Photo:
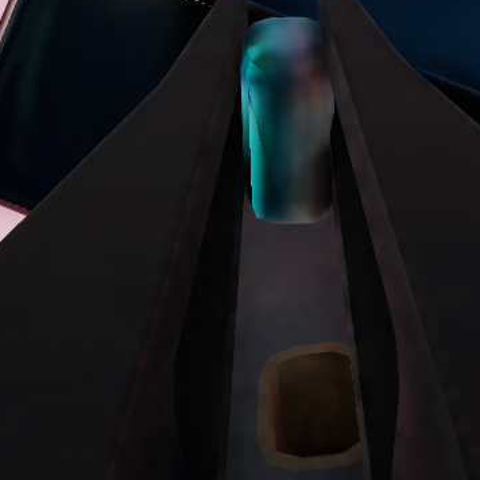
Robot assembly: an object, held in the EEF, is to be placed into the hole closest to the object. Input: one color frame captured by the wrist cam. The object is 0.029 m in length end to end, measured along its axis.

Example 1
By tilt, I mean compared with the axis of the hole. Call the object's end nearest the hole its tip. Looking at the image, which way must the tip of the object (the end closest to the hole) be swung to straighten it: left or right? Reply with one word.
right
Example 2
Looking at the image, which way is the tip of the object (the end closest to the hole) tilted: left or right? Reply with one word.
left
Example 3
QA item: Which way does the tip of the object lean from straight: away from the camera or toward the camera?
The tip leans 7.3° away from the camera.
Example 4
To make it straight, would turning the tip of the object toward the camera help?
Yes
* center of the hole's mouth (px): (315, 400)
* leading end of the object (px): (291, 197)
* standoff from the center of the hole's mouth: 32.0 mm
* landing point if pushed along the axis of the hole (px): (316, 400)
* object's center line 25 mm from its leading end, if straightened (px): (271, 43)
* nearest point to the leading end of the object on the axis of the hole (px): (290, 197)
